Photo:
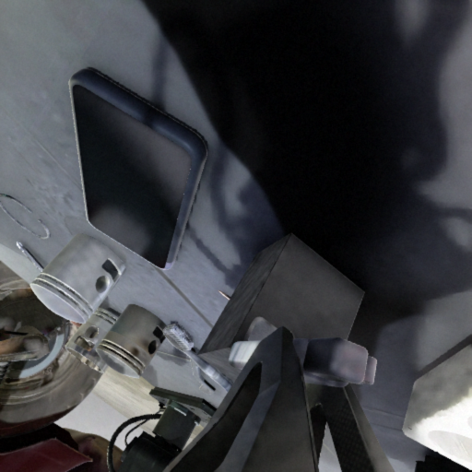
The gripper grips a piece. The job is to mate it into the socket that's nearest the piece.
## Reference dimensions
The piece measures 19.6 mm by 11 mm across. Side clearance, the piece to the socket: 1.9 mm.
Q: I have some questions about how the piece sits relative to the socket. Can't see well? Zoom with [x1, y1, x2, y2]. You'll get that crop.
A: [140, 220, 380, 460]
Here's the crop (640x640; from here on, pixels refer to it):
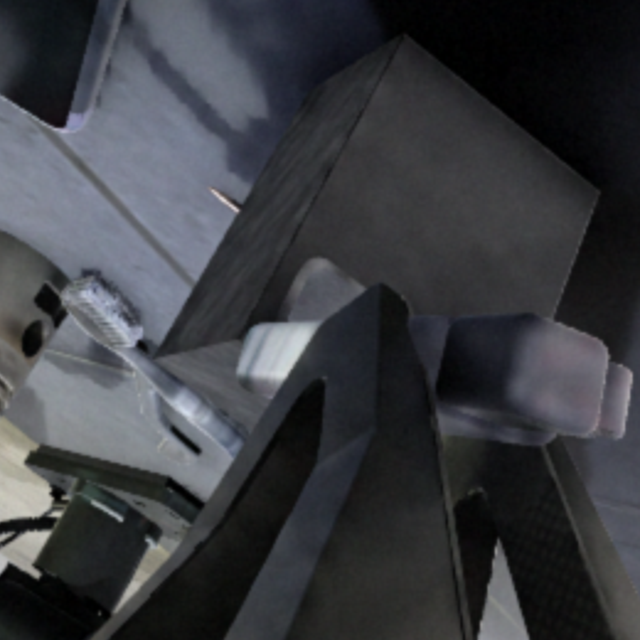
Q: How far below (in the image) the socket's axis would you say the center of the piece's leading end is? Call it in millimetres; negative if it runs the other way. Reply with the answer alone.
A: 4.2
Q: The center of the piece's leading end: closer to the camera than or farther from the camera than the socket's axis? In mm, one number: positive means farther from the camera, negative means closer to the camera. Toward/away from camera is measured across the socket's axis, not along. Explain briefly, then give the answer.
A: Leading end at (288, 370), socket at (350, 333)
Gap along the axis ≈ 3.6 mm
Pushed straight in, it lands at (279, 371)
Its miss has a component of 77.0 px closer to the camera
Scale that way ≈ 5.08 px/mm
Offset = 77.0 / 5.08 = 15.2 mm
Answer: -15.2
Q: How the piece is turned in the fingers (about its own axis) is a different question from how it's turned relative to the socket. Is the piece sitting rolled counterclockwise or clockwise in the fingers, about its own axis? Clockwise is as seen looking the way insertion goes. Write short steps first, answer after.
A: Across its leading end, its midline runs from (280, 401) to (296, 339)
Square in the fingers, that would run from (273, 398) to (303, 343)
So it's rolled about 14° counterclockwise
Answer: Counterclockwise
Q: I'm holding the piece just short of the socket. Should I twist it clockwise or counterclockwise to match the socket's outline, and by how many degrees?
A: Clockwise, 15 degrees.
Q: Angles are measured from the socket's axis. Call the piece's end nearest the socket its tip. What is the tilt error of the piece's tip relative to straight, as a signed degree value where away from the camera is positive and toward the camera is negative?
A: +4°
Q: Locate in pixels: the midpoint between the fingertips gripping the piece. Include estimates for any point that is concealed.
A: (428, 361)
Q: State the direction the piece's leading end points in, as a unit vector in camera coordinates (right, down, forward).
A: [-0.37, 0.25, 0.89]
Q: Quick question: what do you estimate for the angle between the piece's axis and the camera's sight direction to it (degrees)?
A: 24
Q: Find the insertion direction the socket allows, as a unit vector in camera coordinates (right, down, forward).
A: [-0.43, 0.33, 0.84]
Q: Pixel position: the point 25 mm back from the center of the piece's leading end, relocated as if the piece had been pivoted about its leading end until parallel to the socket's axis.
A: (366, 357)
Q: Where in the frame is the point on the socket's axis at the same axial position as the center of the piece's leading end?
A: (360, 330)
